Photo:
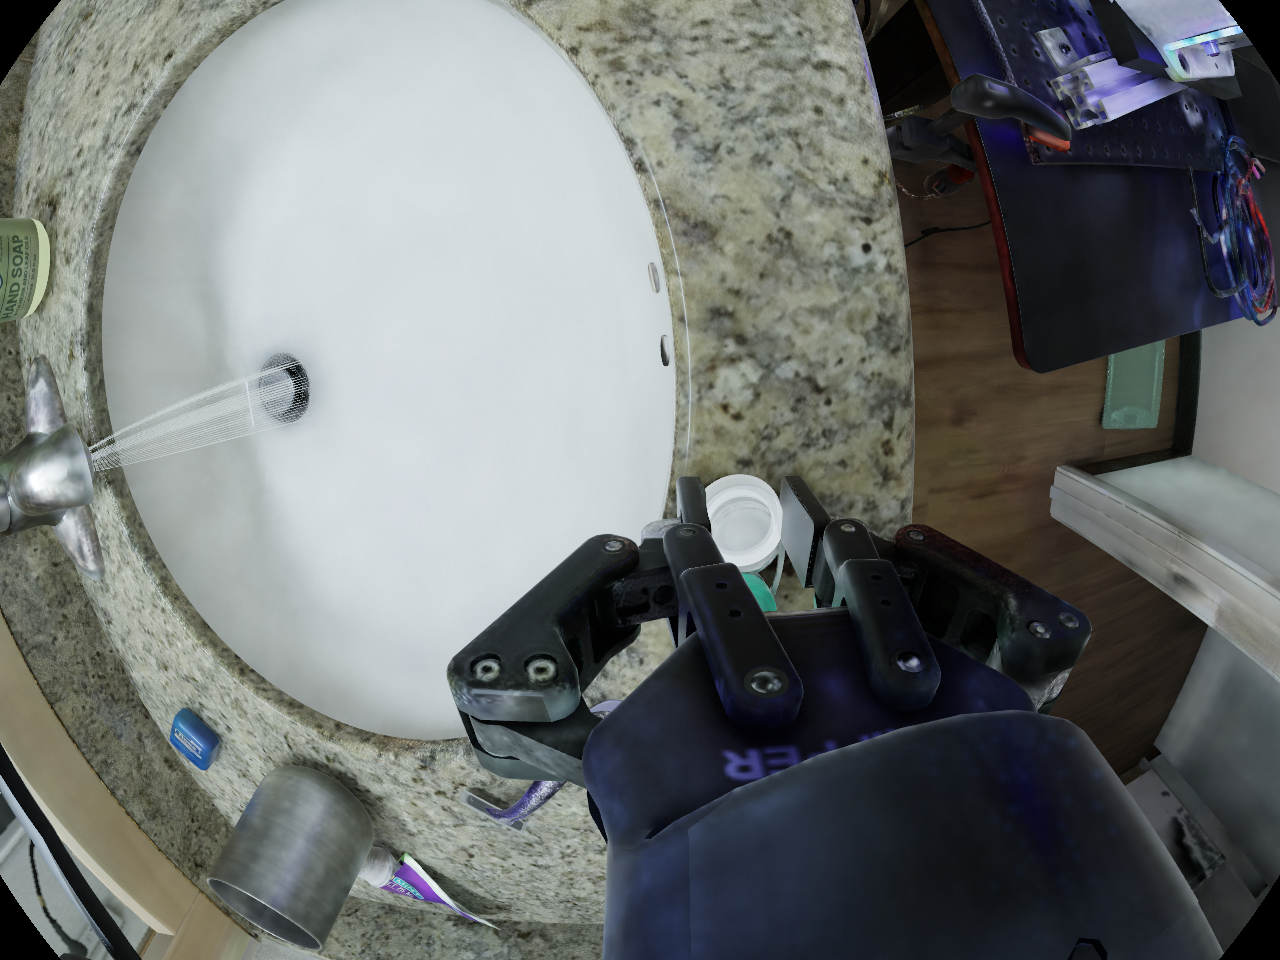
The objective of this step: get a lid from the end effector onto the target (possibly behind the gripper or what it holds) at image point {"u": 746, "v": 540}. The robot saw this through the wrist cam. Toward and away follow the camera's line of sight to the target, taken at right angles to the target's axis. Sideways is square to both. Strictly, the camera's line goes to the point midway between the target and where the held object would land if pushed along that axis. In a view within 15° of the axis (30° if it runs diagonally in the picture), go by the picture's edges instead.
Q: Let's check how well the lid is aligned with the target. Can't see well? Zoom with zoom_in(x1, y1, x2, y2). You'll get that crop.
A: zoom_in(610, 410, 810, 610)
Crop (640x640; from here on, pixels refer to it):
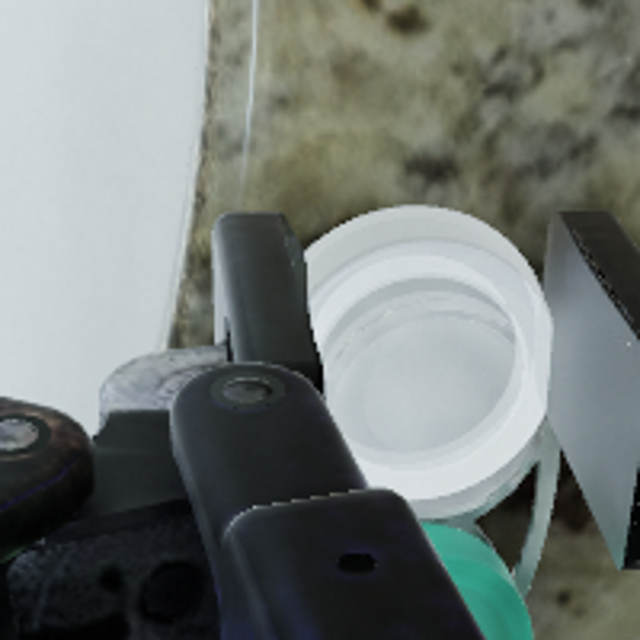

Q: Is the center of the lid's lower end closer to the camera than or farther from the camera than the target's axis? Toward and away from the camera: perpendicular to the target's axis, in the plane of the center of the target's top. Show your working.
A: Leading end at (406, 343), target at (435, 418)
Gap along the axis ≈ 6.5 mm
Pushed straight on, it lands at (396, 321)
Its miss has a component of 103.8 px closer to the camera
Scale that way ≈ 7.87 px/mm
Offset = 103.8 / 7.87 = 13.2 mm
Answer: Closer
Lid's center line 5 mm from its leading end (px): (414, 361)
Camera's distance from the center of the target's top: 19.4 cm
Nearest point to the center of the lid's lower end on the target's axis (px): (446, 442)
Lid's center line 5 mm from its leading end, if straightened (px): (414, 361)
